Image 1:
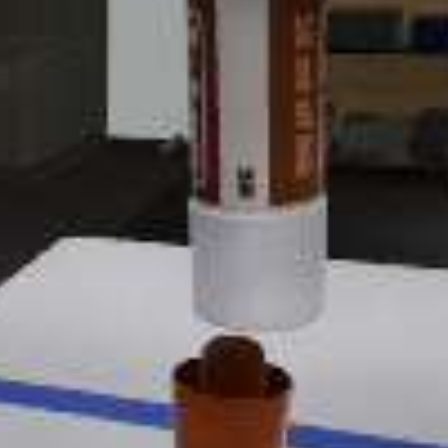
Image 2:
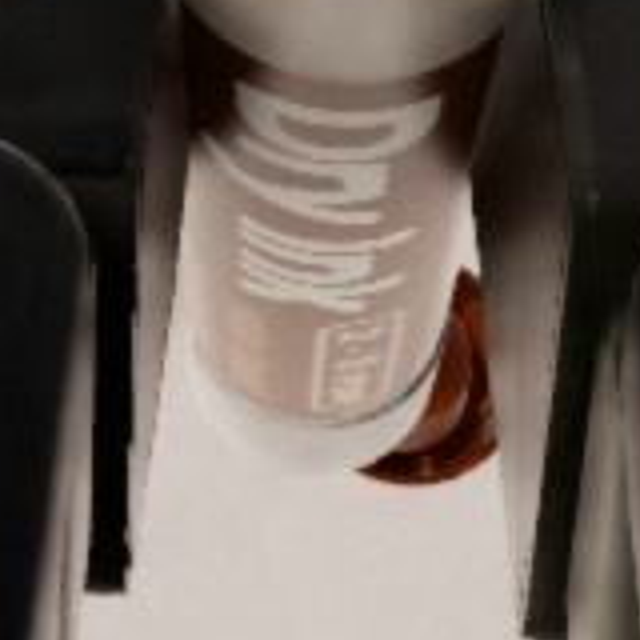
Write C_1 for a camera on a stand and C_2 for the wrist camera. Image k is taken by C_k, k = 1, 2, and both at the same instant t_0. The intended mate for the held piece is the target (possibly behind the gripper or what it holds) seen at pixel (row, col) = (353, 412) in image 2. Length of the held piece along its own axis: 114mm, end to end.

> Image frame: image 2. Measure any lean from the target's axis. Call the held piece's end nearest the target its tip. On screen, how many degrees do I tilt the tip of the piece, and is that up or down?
4°, up

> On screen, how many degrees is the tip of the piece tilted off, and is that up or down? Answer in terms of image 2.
4°, down

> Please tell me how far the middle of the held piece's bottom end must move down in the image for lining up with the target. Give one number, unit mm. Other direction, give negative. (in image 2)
-1

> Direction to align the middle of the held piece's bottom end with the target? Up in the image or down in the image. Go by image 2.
up

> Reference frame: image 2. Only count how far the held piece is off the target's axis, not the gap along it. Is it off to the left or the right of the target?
left

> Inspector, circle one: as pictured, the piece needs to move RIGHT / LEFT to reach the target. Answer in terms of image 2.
Right
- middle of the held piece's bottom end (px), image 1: [258, 310]
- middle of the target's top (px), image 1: [234, 342]
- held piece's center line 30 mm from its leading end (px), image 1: [255, 96]
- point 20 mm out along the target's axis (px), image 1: [242, 212]
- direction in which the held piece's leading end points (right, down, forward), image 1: [0.10, 0.95, 0.31]
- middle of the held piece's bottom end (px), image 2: [309, 350]
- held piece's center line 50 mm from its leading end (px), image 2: [329, 127]
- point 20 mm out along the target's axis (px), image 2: [430, 306]
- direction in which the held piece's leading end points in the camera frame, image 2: [0.07, 0.46, 0.88]
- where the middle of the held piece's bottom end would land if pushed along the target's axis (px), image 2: [307, 367]
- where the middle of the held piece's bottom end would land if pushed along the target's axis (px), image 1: [254, 362]
